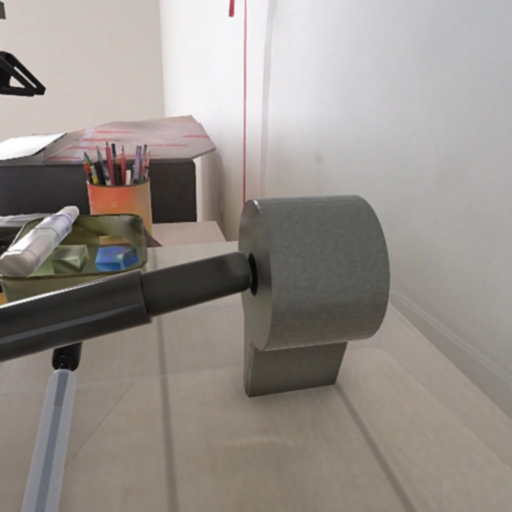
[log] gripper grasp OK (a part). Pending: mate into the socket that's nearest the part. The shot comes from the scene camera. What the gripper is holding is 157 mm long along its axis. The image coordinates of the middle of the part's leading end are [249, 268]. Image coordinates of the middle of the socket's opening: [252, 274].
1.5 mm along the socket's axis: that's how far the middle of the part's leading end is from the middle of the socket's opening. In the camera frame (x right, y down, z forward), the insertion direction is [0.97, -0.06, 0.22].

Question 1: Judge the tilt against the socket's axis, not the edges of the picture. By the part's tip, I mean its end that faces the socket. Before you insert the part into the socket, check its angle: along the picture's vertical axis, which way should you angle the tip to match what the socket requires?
Down

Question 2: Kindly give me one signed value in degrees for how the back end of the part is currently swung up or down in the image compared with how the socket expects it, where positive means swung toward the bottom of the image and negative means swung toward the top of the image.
+10°
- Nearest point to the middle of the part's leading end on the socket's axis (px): [247, 274]

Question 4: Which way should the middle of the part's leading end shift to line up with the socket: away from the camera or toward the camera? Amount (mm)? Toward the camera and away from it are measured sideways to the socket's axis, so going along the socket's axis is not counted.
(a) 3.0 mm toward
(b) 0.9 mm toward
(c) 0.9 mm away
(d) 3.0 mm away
d
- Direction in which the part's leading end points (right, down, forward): [0.96, -0.25, 0.16]
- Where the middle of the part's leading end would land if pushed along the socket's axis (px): [254, 268]

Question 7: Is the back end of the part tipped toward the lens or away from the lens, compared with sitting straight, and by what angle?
Away from the lens, 4°

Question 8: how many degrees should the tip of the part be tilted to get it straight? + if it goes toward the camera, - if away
-4°
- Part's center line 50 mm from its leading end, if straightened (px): [78, 280]
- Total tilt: 11°
